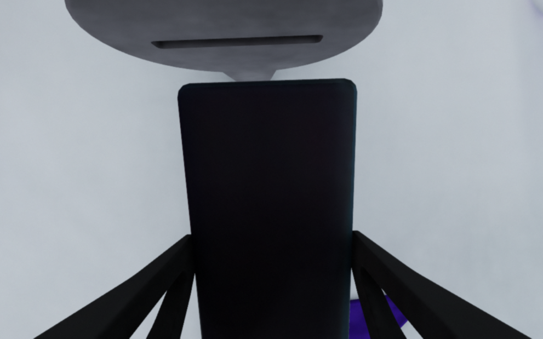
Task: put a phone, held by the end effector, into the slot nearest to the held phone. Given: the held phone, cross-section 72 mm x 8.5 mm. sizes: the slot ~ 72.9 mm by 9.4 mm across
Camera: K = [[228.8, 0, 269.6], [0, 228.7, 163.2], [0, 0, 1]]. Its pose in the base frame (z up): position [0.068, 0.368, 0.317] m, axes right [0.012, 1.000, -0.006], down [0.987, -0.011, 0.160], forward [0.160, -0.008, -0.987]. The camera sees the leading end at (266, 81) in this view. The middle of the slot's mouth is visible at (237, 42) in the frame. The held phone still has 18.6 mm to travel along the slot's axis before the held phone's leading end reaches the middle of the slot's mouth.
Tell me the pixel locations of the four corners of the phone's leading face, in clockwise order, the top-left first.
(179, 82), (354, 76), (347, 80), (186, 85)

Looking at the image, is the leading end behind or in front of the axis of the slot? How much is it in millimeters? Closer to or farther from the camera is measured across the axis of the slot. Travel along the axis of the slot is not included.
10 mm in front

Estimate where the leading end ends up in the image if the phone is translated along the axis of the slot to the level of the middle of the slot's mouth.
(265, 32)

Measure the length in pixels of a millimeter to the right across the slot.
2.3

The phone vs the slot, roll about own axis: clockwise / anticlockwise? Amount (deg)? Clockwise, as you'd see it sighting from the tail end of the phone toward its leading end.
0 degrees

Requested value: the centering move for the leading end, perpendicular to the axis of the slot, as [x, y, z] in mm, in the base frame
[0.3, -12.2, -9.5]

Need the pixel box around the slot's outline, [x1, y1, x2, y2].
[150, 35, 323, 48]

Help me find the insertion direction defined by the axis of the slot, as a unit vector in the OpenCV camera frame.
[-0.03, -0.99, -0.16]

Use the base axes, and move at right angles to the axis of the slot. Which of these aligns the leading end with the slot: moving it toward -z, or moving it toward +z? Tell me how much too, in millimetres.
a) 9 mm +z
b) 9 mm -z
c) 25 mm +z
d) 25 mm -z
b

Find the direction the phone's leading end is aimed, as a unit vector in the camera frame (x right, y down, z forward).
[-0.03, -0.98, -0.18]

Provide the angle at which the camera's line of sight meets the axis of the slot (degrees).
71

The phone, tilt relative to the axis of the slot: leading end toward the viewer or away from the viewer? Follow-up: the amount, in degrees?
1 degree toward

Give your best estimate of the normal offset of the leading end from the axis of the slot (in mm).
15
